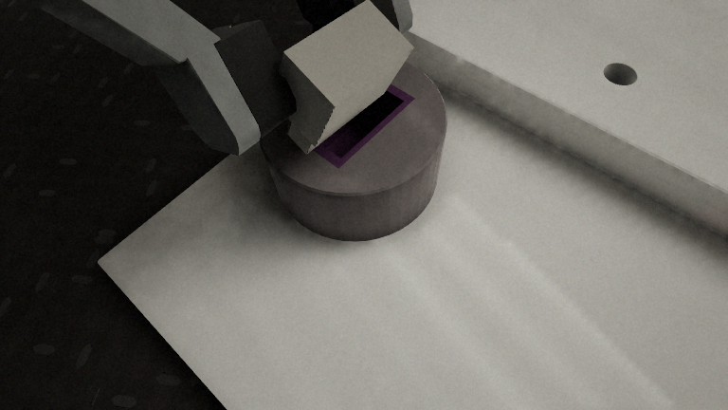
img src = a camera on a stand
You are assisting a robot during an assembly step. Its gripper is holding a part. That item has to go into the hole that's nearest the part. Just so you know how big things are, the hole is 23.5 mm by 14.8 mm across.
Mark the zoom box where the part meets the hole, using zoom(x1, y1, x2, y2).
zoom(200, 0, 500, 300)
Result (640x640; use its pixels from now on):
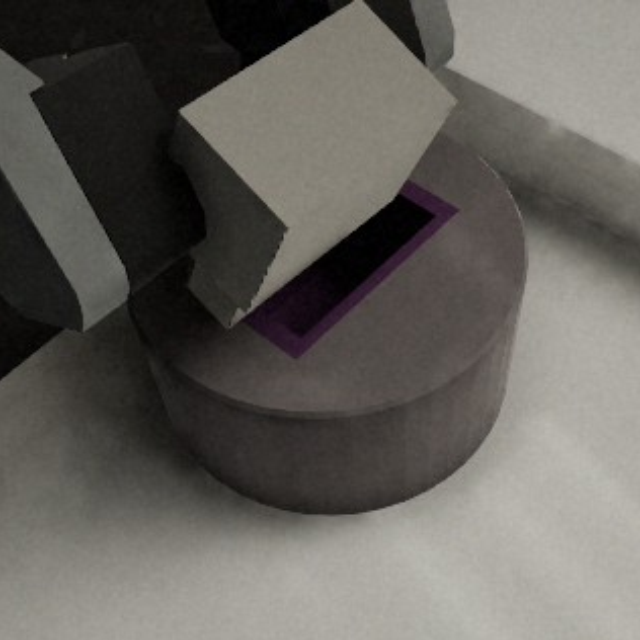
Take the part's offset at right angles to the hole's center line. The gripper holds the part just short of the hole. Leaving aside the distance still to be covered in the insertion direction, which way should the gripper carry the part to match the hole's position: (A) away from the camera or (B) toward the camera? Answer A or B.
A
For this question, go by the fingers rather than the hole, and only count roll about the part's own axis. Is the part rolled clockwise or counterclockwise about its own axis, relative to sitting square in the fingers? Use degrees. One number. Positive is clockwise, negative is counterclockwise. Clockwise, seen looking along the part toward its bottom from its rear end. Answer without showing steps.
0
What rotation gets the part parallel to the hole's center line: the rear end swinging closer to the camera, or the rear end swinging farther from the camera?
Farther
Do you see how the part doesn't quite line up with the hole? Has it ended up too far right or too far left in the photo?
It's ended up too far left.
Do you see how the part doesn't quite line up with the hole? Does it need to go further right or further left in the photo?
It needs to go further right.
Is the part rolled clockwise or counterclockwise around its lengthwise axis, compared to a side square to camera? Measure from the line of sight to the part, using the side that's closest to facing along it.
Clockwise
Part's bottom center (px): (257, 257)
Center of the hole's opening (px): (323, 243)
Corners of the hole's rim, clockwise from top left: (207, 272), (343, 160), (436, 215), (301, 338)
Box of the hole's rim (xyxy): [207, 160, 436, 338]
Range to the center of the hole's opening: 11.1 cm
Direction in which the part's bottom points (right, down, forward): [-0.31, 0.30, 0.90]
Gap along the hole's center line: 7 mm
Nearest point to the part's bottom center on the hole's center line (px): (319, 198)
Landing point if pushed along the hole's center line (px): (265, 300)
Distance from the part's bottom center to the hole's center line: 11 mm
